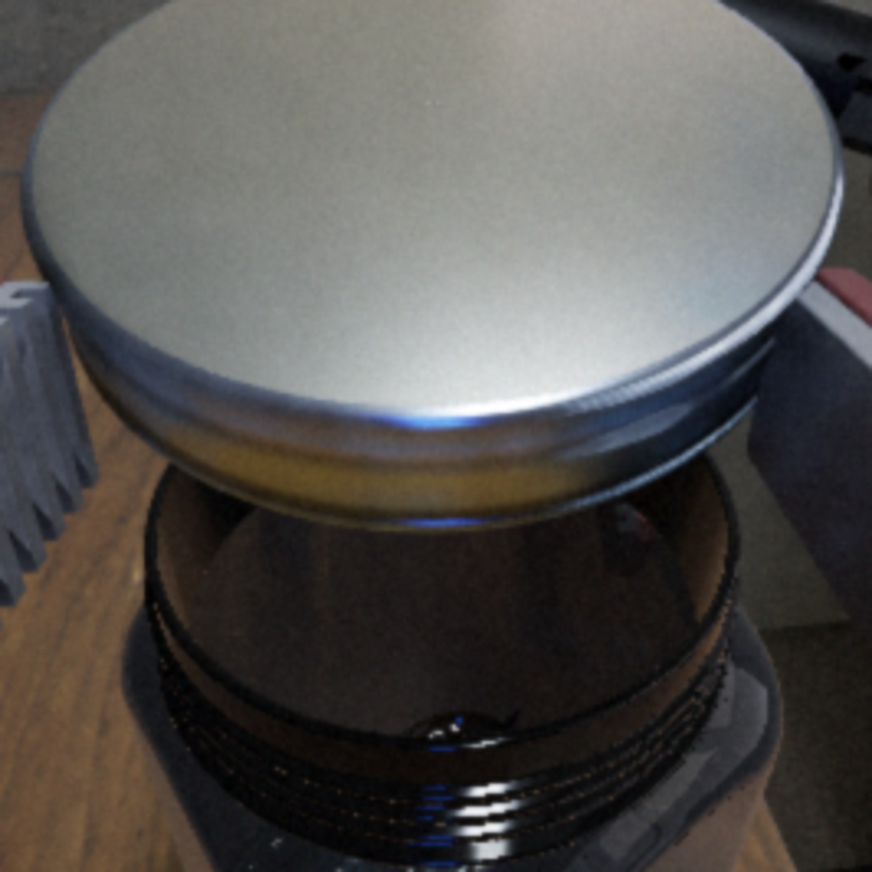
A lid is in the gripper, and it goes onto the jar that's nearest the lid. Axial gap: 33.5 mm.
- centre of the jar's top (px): (441, 483)
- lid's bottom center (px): (441, 225)
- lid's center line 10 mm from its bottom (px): (438, 153)
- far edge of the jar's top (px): (440, 336)
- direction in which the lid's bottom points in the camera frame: [0.02, 0.64, 0.77]
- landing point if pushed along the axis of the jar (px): (442, 447)
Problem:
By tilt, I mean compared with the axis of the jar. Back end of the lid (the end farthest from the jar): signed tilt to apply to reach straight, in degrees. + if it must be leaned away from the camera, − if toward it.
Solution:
16.6°
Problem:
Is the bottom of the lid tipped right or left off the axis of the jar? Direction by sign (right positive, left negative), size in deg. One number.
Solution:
1.0
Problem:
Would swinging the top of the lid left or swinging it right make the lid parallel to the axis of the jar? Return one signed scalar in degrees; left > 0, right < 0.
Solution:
-1.0
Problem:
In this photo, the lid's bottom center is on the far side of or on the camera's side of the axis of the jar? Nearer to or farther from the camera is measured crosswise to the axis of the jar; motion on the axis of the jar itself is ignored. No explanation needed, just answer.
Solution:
far side
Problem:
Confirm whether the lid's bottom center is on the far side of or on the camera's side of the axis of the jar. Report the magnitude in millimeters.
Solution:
7.5 mm to the far side
